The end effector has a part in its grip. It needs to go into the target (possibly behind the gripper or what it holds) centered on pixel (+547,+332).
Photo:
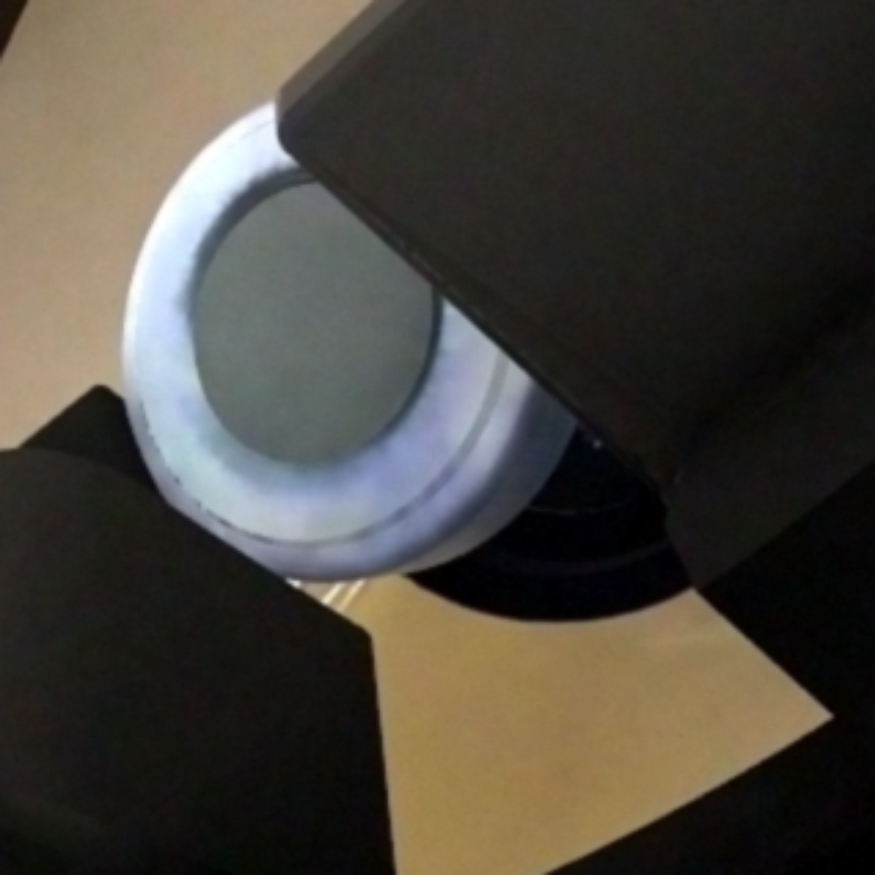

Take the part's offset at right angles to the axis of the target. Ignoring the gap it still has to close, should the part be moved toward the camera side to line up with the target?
Yes

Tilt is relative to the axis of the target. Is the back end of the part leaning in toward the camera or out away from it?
away

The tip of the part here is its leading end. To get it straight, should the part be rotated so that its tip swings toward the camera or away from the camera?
Away from the camera

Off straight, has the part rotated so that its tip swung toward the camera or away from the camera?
Toward the camera

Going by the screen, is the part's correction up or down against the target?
The correction is up on the screen.

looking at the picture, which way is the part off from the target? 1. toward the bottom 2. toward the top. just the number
1

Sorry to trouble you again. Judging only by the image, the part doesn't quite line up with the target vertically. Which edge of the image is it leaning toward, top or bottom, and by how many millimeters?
Bottom, 8 mm
